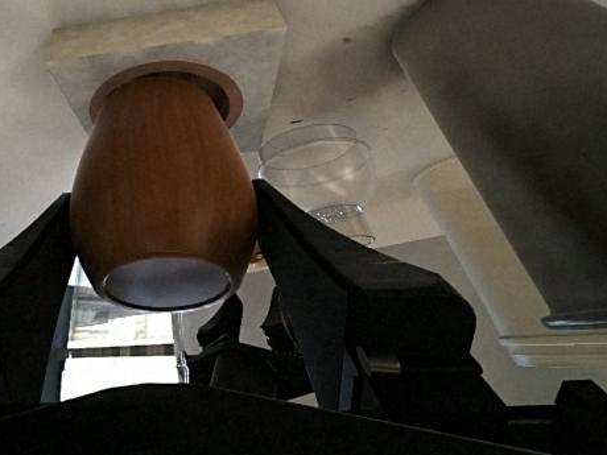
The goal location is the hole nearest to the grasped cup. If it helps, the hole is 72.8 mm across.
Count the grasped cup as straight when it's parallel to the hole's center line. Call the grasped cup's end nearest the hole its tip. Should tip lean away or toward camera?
toward
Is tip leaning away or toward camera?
away
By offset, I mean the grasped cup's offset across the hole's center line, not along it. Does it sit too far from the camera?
No.
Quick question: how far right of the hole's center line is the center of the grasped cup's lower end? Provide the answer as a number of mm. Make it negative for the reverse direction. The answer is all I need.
-5.0
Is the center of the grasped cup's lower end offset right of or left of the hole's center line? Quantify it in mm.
Left, 5.0 mm
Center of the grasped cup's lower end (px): (157,123)
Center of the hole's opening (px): (165,114)
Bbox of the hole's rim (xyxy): [102, 71, 229, 146]
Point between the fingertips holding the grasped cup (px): (163,209)
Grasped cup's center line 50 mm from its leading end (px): (162,207)
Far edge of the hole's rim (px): (167,146)
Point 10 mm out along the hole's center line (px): (166,129)
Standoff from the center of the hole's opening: 8.6 mm
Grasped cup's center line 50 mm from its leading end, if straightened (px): (162,218)
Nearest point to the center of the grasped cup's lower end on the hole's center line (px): (166,127)
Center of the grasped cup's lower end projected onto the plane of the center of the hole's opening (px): (156,111)
